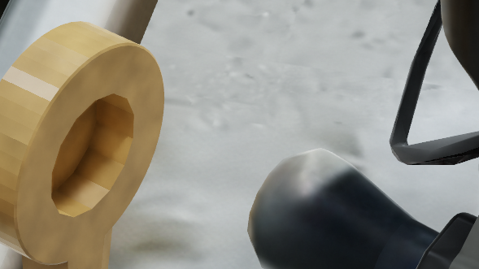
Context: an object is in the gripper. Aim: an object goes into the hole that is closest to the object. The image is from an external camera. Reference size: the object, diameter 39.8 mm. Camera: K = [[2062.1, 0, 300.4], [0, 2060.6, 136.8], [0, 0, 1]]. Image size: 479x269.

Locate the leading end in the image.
(276, 198)
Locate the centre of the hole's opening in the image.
(93, 155)
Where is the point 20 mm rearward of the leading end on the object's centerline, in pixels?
(332, 228)
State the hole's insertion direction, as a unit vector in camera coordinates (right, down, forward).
[-0.83, -0.38, 0.41]
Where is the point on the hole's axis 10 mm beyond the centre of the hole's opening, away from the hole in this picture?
(119, 168)
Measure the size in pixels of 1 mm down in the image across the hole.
3.3
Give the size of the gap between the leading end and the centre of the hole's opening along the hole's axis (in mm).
62.0
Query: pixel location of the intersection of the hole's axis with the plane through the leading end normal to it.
(259, 235)
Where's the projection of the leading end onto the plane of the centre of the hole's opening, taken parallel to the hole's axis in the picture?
(109, 120)
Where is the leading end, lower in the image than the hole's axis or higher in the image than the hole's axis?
higher
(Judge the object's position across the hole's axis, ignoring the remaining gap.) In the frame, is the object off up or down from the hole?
up
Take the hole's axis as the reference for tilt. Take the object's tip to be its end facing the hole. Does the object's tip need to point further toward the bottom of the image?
Yes
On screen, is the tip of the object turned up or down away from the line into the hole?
up
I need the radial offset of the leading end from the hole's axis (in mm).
11.9
